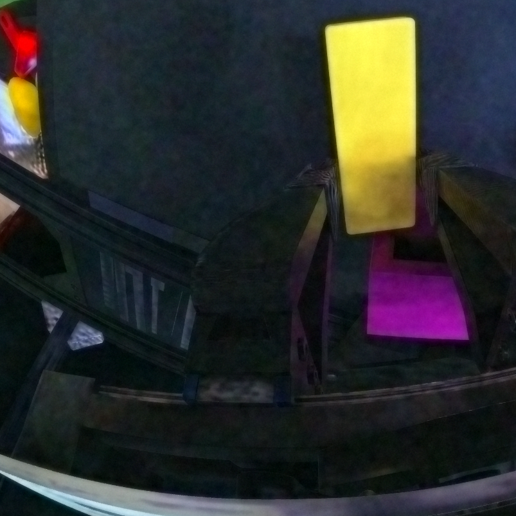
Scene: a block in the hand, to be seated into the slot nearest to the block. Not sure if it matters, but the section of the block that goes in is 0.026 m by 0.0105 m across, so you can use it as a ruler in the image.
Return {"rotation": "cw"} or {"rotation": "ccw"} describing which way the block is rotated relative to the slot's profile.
{"rotation": "ccw"}
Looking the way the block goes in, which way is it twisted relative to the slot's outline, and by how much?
Counterclockwise, 12°
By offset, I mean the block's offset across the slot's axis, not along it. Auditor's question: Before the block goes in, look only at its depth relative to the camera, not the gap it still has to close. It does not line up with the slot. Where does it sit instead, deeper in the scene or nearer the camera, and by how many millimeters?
Deeper in the scene, 6.5 mm
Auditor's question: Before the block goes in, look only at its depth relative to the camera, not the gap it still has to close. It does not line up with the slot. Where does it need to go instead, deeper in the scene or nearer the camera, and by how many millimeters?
Nearer the camera, 6.5 mm
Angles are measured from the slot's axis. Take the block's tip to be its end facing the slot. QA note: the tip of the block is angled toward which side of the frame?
Right
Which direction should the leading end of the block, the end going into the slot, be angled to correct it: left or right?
left
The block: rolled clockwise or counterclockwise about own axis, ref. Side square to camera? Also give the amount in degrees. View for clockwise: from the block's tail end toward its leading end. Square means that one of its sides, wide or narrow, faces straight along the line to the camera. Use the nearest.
counterclockwise, 6°
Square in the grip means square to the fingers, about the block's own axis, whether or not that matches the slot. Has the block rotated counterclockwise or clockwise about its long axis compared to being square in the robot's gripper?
counterclockwise
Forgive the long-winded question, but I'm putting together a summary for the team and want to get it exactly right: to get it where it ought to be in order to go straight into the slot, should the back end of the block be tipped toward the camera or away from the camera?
Toward
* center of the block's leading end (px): [379, 224]
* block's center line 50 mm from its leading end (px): [372, 100]
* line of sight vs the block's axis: 52°
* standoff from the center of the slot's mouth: 4.1 mm
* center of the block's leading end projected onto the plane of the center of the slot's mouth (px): [379, 231]
